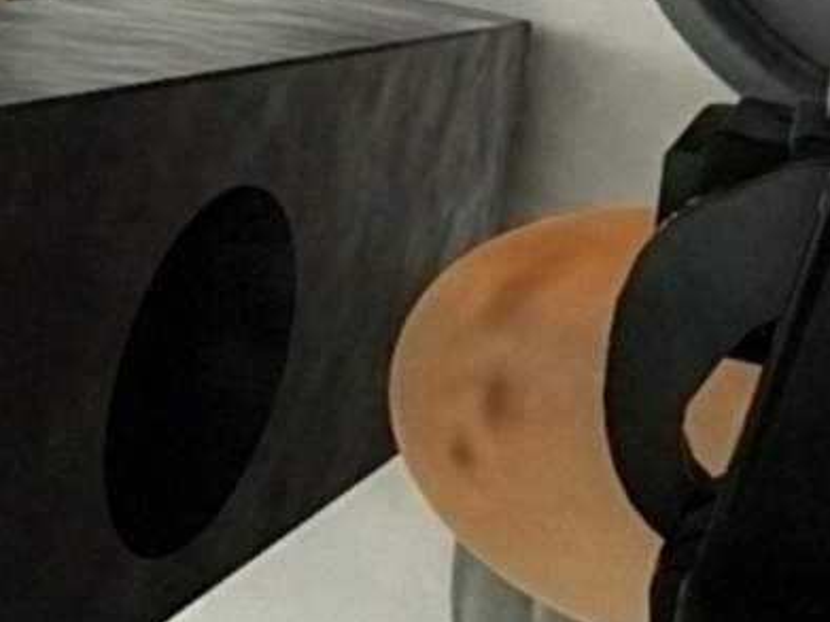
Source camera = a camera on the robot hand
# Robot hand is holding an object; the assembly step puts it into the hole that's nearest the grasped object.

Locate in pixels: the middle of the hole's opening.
(208, 369)

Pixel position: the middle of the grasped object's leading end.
(399, 349)

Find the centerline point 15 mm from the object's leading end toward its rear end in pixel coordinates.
(564, 392)

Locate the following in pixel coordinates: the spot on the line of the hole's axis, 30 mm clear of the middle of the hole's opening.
(526, 450)

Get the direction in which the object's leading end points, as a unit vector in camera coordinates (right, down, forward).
[-0.97, -0.24, 0.08]

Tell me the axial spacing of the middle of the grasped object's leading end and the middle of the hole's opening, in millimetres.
16.5

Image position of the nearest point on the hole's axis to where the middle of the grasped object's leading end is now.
(381, 413)

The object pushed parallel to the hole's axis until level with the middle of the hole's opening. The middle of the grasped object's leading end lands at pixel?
(227, 307)

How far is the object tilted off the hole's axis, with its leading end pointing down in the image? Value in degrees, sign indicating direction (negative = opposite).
-1

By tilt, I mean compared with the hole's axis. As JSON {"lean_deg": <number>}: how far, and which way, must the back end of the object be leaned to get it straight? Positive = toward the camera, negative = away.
{"lean_deg": 6}

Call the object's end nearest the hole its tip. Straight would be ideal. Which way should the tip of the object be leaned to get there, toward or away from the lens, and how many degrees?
Away from the lens, 6°
